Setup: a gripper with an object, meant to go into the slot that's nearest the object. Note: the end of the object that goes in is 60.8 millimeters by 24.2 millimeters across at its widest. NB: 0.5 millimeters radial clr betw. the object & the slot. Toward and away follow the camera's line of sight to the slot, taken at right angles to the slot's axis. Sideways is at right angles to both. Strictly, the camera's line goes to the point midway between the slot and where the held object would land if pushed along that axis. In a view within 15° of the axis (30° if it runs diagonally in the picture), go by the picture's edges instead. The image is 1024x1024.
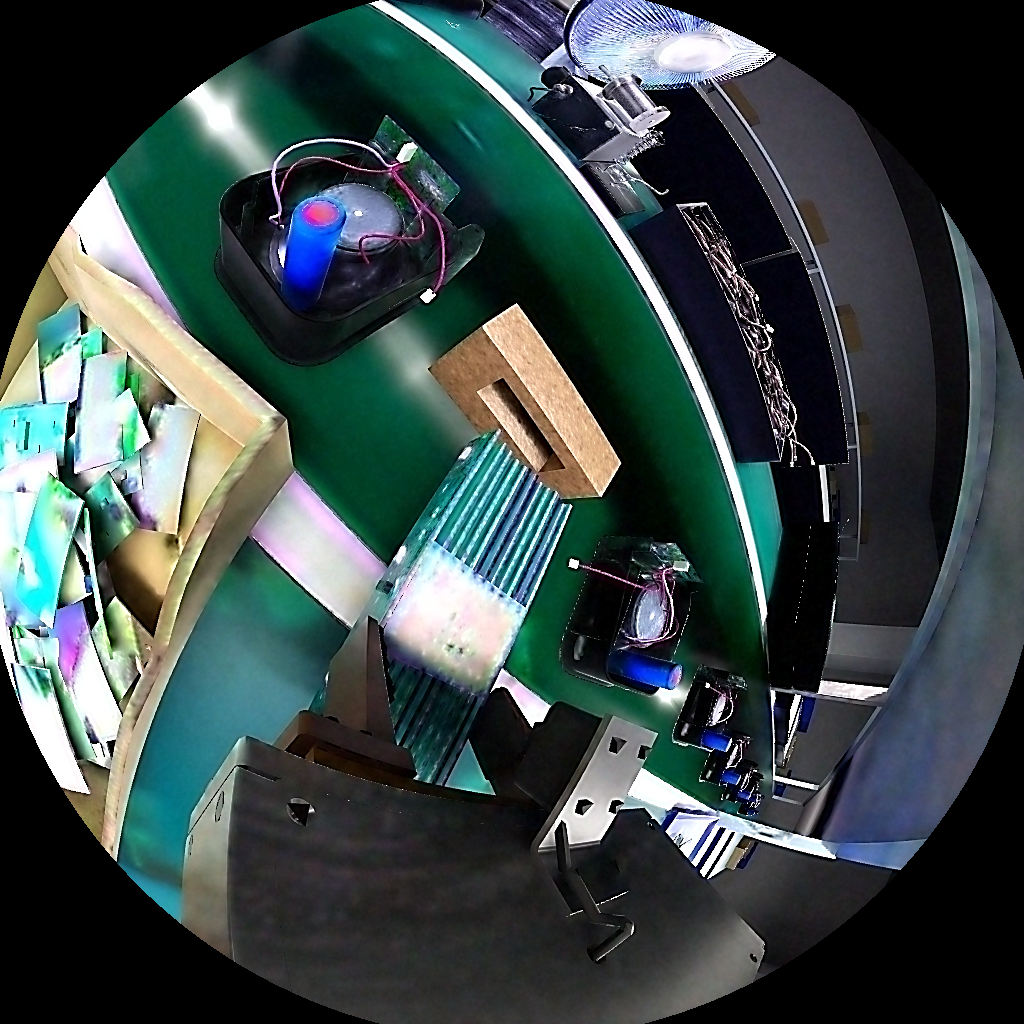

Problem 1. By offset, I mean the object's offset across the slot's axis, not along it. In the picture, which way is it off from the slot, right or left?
right

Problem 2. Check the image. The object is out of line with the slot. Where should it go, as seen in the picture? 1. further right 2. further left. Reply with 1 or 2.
2

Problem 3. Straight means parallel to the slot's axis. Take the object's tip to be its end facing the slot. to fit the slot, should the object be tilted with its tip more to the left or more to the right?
right
